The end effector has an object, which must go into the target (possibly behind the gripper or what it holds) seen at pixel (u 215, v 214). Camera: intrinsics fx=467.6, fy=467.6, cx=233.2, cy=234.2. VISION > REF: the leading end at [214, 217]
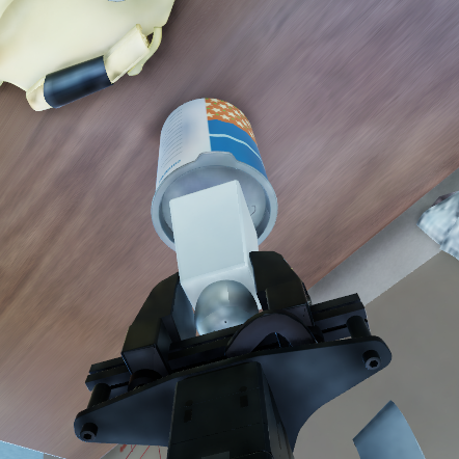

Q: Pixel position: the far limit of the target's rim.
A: [218, 256]

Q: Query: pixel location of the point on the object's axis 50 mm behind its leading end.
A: [223, 288]

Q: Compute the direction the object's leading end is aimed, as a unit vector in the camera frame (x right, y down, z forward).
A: [-0.10, -0.62, 0.78]

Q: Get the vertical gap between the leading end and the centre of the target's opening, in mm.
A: 10 mm

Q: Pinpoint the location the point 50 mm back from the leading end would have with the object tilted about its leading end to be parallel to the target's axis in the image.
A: [220, 288]

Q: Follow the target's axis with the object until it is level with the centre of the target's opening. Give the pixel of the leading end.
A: [213, 205]

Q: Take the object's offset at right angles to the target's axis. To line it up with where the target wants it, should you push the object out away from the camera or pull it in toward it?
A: Push out

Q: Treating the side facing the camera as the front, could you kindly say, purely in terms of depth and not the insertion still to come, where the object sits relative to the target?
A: In front of it

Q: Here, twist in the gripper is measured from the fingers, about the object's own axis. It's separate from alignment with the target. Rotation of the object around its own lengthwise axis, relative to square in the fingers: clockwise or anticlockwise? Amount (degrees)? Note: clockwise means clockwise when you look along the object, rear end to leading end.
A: 0°

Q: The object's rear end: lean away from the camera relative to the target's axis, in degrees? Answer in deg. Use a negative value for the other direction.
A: 0

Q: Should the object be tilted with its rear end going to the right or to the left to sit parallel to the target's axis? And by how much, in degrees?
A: Left, 1°

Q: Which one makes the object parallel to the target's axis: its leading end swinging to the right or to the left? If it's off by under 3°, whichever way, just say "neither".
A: neither

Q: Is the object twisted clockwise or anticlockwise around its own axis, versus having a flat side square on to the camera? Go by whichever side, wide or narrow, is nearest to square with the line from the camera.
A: Anticlockwise
